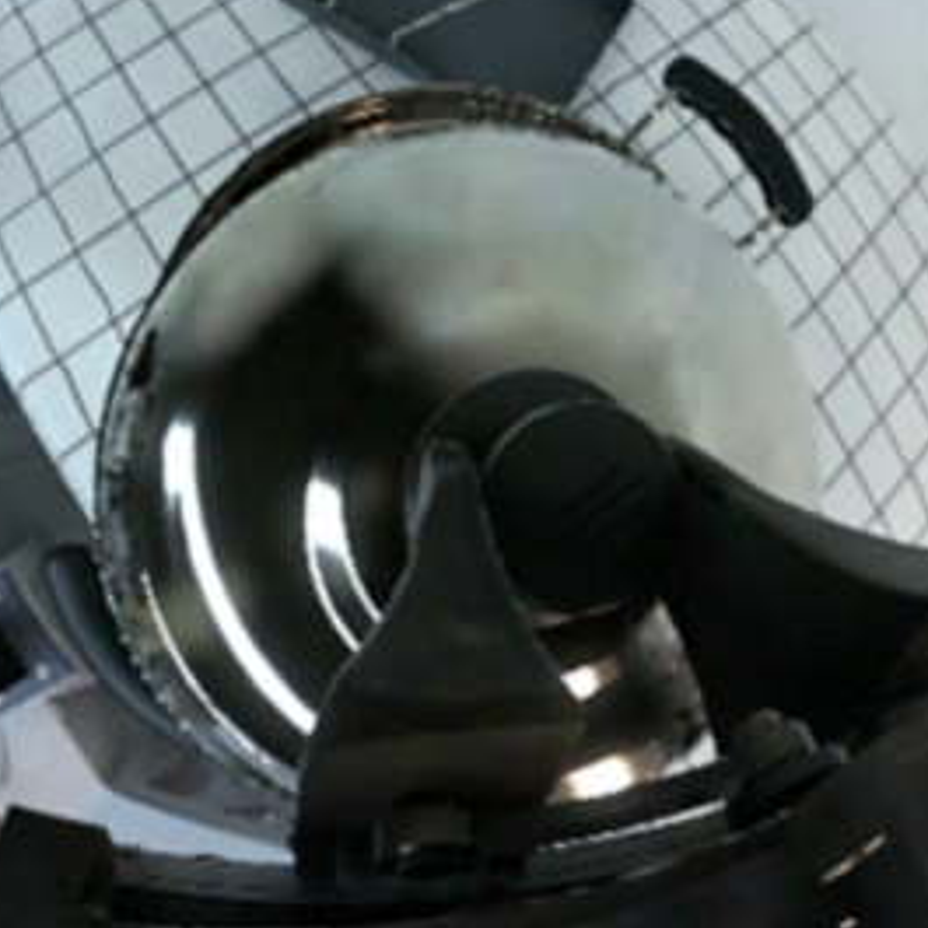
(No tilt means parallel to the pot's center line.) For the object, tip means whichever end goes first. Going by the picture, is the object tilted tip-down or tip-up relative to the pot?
tip-down
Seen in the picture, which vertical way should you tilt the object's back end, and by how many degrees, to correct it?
Down, 2°
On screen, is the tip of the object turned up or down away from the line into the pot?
down
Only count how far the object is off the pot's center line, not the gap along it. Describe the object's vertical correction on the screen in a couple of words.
Move it up
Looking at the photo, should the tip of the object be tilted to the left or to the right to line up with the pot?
To the right.
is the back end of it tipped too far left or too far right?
right
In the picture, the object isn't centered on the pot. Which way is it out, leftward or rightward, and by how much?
Leftward, 2 mm
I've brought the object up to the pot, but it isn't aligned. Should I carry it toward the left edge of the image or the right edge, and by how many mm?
The right edge, 2 mm
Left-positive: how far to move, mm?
-2 mm
